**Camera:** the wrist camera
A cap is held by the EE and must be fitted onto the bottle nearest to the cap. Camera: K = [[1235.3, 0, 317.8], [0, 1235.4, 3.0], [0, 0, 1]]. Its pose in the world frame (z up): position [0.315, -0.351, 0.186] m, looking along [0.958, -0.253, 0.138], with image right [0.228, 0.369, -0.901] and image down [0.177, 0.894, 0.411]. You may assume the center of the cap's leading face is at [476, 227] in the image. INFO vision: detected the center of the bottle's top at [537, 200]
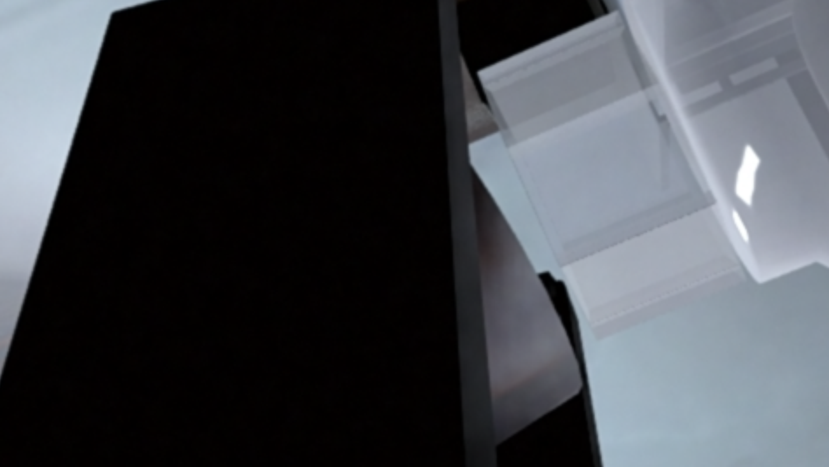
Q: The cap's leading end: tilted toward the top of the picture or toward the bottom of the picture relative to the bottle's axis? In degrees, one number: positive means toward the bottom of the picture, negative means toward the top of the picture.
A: -8

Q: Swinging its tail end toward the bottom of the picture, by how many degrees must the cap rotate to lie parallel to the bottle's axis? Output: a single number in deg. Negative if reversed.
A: -8

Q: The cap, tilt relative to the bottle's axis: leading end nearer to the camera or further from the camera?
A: further

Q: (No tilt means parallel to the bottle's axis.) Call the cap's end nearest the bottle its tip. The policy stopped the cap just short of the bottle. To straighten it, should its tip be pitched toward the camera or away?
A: Its tip should be pitched toward the camera.

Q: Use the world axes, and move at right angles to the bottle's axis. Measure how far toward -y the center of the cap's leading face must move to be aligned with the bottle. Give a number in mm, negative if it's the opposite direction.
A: 0.3

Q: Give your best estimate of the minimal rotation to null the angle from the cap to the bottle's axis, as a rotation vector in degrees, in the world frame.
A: [8, 13, 0]

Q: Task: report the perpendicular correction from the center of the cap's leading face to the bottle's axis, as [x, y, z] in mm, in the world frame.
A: [4.2, -0.3, 0.0]

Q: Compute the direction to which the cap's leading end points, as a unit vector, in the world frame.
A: [0.23, -0.14, -0.96]

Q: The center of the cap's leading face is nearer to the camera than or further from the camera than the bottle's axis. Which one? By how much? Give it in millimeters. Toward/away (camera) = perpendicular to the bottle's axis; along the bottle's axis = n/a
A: Can't tell exactly from this view: probably between 17.0 mm nearer and 1.0 mm nearer. I'd look again from closer, or from another side.

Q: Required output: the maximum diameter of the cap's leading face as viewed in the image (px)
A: 377 px

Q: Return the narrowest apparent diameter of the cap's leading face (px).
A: 52 px

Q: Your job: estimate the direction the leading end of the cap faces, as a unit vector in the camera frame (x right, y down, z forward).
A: [0.87, -0.48, 0.12]

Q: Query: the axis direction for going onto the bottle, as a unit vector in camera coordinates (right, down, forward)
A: [0.90, -0.41, -0.14]

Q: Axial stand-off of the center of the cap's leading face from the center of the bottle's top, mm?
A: 5.5 mm

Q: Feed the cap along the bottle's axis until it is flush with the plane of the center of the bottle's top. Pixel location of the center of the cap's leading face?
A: [535, 202]
